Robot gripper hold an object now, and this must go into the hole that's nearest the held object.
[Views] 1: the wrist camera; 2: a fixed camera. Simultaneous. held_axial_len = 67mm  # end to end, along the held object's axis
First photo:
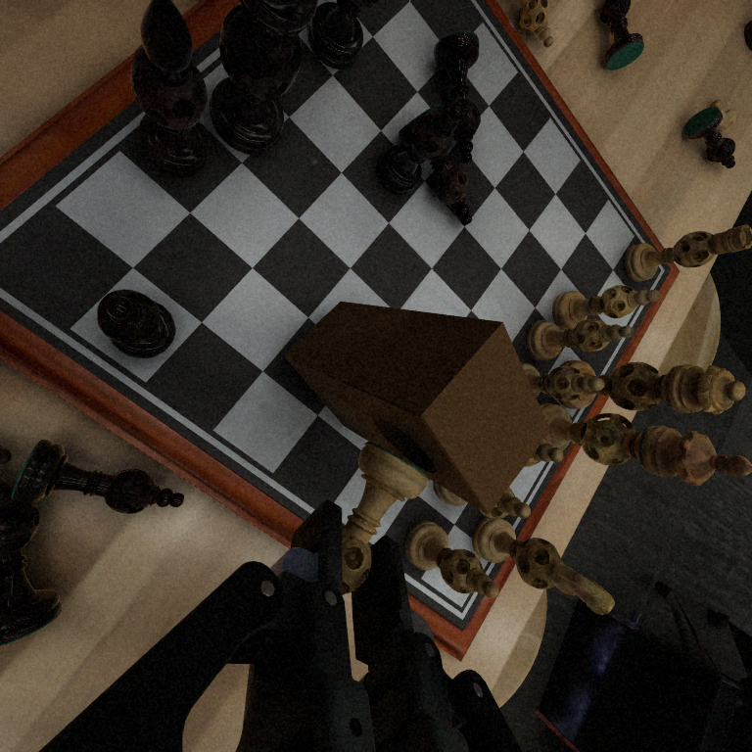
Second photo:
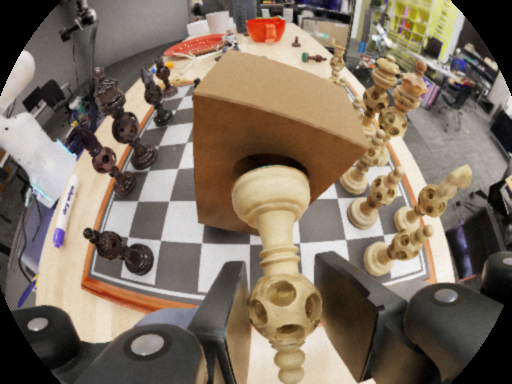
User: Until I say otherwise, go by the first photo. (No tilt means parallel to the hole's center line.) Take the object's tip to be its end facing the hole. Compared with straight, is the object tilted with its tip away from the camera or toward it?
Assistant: It's tilted with its tip toward the camera.

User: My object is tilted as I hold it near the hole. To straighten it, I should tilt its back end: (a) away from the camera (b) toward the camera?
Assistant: b

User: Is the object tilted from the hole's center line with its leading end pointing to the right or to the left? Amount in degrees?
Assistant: 12 deg left

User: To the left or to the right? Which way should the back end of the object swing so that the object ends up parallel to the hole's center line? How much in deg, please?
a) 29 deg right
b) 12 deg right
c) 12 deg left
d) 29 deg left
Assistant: c

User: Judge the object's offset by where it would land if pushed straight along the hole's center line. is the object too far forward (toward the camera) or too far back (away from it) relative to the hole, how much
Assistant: too far forward, 4 mm
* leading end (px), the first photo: [397, 459]
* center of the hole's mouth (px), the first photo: [403, 444]
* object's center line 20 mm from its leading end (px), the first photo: [372, 505]
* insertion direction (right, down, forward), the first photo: [0.66, -0.69, 0.28]
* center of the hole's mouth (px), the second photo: [270, 181]
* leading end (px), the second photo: [270, 189]
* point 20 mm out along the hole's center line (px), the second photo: [265, 226]
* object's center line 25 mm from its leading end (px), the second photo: [279, 254]
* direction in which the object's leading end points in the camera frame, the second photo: [-0.09, -0.83, 0.55]
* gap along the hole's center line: 7 mm
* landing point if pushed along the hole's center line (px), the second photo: [271, 175]
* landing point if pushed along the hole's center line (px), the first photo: [408, 446]
